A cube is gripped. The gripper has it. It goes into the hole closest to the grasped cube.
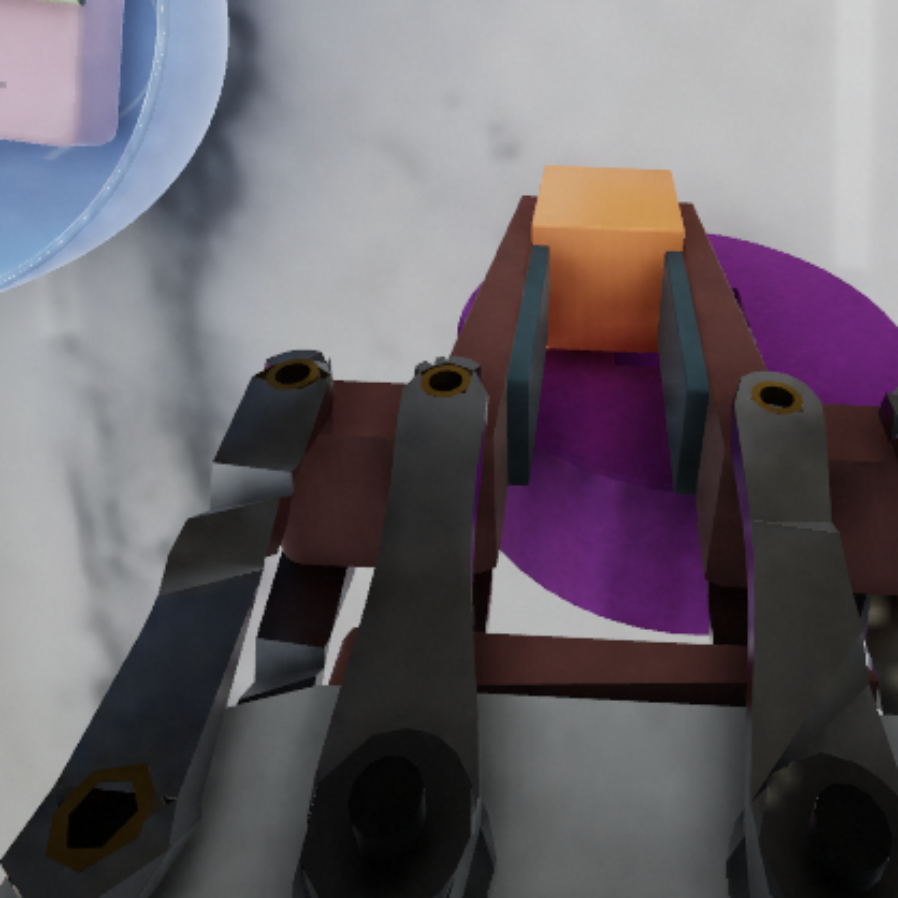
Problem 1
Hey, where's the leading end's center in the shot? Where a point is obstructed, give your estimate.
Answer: [602, 310]
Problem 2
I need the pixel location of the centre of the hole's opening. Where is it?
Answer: [681, 323]
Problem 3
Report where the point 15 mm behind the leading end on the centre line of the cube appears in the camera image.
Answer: [605, 248]
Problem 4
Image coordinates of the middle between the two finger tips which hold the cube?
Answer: [604, 249]
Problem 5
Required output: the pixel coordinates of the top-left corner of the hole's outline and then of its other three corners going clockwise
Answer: [611, 283], [737, 288], [766, 371], [614, 365]
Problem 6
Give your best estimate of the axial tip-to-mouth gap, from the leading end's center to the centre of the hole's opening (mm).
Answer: 2.1
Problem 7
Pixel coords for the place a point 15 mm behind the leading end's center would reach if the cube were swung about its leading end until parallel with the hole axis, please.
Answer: [605, 248]
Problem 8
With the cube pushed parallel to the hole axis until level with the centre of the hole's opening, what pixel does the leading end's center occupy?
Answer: [601, 319]
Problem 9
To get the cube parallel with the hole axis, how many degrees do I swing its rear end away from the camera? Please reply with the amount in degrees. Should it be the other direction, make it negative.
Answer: 1
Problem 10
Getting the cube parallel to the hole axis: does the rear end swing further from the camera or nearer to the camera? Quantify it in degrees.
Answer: 1° further
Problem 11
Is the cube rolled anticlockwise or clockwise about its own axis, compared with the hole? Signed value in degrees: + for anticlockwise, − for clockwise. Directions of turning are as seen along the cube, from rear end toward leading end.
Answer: -1
